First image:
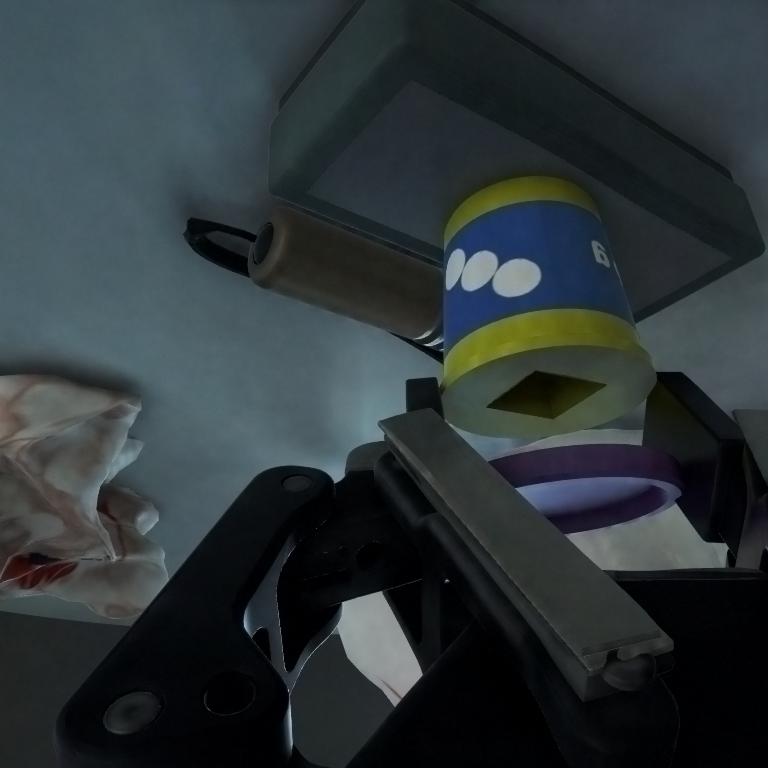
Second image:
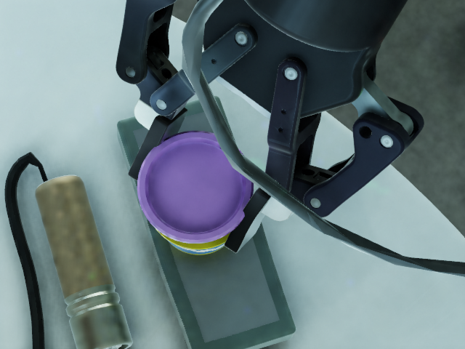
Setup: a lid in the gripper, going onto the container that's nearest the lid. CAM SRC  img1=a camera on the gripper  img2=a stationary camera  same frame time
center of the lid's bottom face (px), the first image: [552, 484]
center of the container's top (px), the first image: [545, 397]
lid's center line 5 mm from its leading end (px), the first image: [556, 507]
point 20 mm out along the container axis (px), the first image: [557, 482]
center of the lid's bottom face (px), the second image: [195, 187]
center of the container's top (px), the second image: [198, 198]
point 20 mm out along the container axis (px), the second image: [198, 187]
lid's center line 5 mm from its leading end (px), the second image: [195, 185]
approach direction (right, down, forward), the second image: [-0.02, 0.24, 0.97]
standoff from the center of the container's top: 20.1 mm
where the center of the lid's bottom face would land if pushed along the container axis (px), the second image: [195, 198]
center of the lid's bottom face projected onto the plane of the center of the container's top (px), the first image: [540, 399]
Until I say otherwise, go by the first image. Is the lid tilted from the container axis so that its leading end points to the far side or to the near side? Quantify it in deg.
near side, 2°
